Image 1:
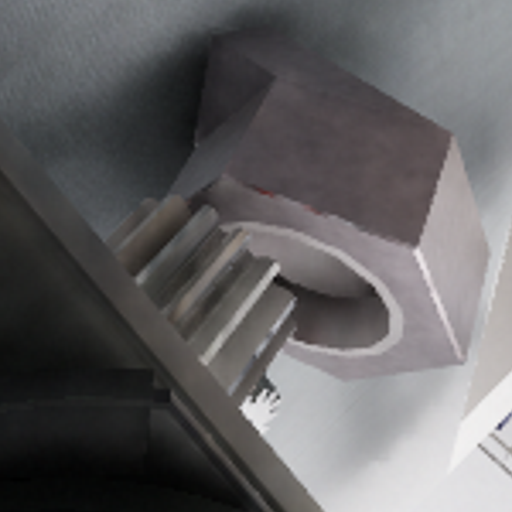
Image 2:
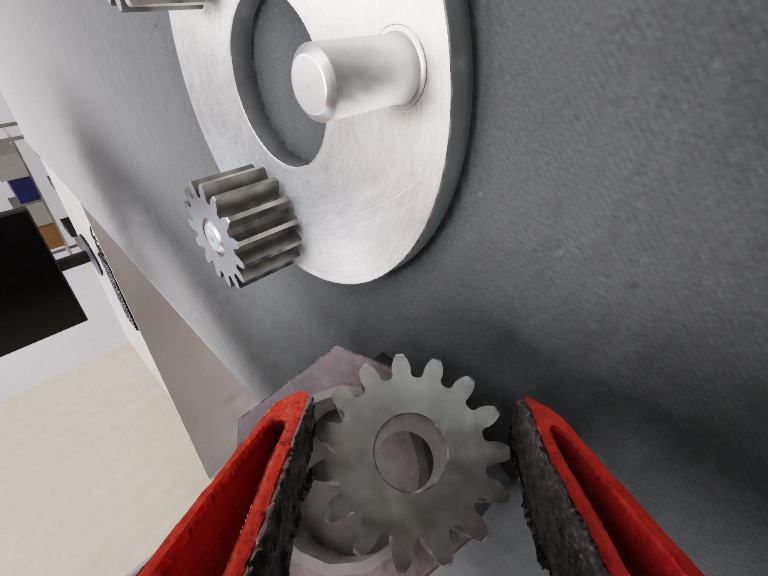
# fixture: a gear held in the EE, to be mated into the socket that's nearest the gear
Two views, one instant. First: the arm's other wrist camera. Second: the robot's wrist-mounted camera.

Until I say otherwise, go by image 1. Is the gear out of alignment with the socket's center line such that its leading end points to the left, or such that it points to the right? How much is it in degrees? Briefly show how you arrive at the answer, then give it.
Leading end at [210, 272]
10 mm back along its center line: [183, 304]
If it were straight, that would be at [191, 310]
The difference has a component of 9.0 px to the left
At about 4.83 px/mm, that's 9.0 / 4.83 = 1.9 mm
Its back end leans asin(1.9 / 10) = 11° that way, so its leading end points to the right
So: right, 11°

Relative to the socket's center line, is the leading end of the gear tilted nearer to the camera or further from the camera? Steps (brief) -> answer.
Leading end at [210, 272]
10 mm back along its center line: [183, 304]
If it were straight, that would be at [191, 310]
The difference has a component of 1.6 px nearer to the camera
At about 1.98 px/mm, that's 1.6 / 1.98 = 0.8 mm
Its back end leans asin(0.8 / 10) = 5° that way, so its leading end points further from the camera
So: further

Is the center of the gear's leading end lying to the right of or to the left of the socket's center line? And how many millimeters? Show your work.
Leading end at [210, 272], socket at [292, 293]
Gap along the axis ≈ 7.9 mm
Pushed straight in, it lands at [225, 244]
Its miss has a component of 81.3 px to the left
Scale that way ≈ 4.53 px/mm
Offset = 81.3 / 4.53 = 17.9 mm
So: left, 17.9 mm

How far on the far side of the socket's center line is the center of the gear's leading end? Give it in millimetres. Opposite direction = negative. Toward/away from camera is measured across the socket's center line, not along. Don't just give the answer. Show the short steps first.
Image 1: leading end at [210, 272], socket at [292, 293]
Image 2: leading end at [404, 461], socket at [341, 472]
Let g be the gap along the axis, d the offset away from image 1's camera, and s the offset to the right in image 1
s ≈ -18.0 mm
In image 1 it looks 3.0 mm out along the axis: 0.88 g + 0.48 d + 0.03 s = 3.0
In image 2 it looks -4.7 mm across the axis (down is positive): -0.81 d + 0.58 s = -4.7
Solving: g = 7.9 mm, d = -7.1 mm
So: -7.1

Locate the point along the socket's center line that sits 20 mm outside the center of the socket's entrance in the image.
[259, 371]

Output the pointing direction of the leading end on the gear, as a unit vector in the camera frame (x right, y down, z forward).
[0.60, -0.57, 0.56]

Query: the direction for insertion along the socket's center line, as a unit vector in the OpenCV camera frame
[0.45, -0.71, 0.54]

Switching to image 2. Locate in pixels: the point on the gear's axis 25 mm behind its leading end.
[410, 451]

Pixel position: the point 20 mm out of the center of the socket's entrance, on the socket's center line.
[318, 469]

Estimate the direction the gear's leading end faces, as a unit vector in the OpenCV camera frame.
[-0.01, 0.45, 0.89]

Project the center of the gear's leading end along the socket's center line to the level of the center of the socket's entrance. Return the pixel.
[408, 463]
